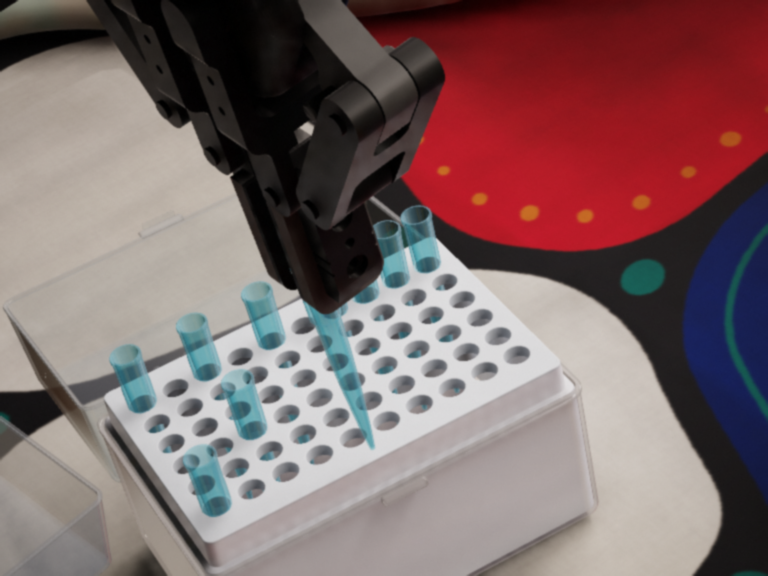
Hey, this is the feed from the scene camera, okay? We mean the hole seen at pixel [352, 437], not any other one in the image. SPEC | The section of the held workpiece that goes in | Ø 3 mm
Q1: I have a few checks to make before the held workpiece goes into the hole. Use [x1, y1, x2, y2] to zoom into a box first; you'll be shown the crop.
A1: [270, 360, 470, 560]
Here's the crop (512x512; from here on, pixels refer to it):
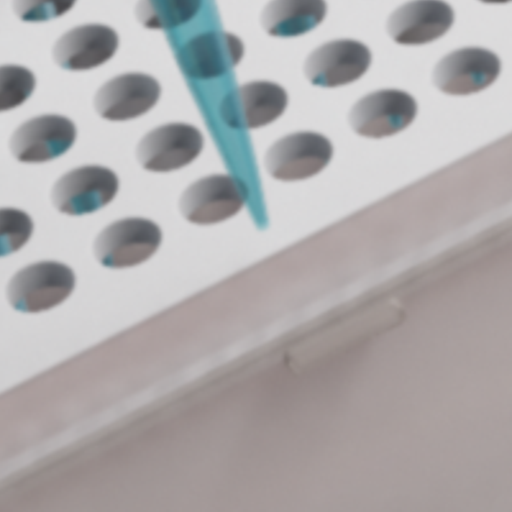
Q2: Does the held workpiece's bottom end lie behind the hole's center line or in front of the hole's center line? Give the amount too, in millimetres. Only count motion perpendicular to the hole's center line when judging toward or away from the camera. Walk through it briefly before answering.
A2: Lower end at x=263, y=225, hole at x=211, y=198
Gap along the axis ≈ 3.5 mm
Pushed straight in, it lands at x=269, y=249
Its miss has a component of 64.2 px toward the viewer
Scale that way ≈ 6.25 px/mm
Offset = 64.2 / 6.25 = 10.3 mm
So: in front, 10.3 mm
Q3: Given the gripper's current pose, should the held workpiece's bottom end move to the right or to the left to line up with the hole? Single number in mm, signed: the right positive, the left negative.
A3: -4.5
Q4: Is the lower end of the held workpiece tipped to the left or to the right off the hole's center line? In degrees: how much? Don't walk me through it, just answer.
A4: right, 3°
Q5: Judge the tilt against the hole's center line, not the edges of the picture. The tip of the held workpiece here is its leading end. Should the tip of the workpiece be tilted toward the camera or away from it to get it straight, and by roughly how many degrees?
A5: Toward the camera, 5°
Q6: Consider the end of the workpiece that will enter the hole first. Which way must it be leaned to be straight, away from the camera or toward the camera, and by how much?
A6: Toward the camera, 5°
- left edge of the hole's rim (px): x=177, y=208
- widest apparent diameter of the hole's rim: 70 px
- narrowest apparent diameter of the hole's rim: 46 px
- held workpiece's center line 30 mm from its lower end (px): x=195, y=34
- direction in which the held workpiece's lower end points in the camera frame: [0.23, 0.70, 0.68]
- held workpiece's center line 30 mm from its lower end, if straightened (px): x=205, y=14
